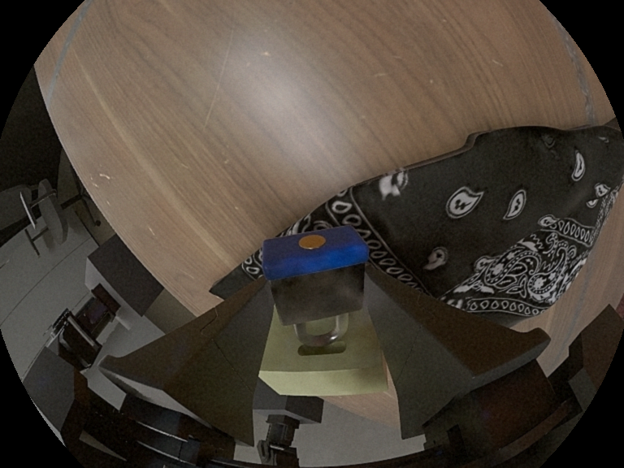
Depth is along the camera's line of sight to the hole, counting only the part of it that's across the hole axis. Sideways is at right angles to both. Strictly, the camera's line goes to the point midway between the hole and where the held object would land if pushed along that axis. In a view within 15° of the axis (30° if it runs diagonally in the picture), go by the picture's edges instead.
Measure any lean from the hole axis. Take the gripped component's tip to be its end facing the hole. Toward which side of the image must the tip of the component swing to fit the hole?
Right

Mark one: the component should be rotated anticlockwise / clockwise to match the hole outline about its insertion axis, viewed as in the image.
clockwise

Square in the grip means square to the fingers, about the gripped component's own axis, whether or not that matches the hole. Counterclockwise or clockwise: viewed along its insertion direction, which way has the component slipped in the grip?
It has slipped counterclockwise in the grip.

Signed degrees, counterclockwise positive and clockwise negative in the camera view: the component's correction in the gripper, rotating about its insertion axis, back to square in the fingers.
-10°

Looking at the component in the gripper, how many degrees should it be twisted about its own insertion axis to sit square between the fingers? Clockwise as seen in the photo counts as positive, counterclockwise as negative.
10°

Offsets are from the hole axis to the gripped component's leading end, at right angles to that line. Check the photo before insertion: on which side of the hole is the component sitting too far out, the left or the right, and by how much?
The right, 2.7 mm

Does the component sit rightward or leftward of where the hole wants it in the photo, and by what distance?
Rightward, 2.7 mm

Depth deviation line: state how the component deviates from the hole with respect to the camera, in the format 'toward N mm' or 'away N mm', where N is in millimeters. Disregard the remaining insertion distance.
toward 1.4 mm

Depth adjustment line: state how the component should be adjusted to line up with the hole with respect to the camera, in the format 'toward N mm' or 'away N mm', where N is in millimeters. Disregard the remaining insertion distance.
away 1.4 mm

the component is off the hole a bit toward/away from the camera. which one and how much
toward, 1.4 mm
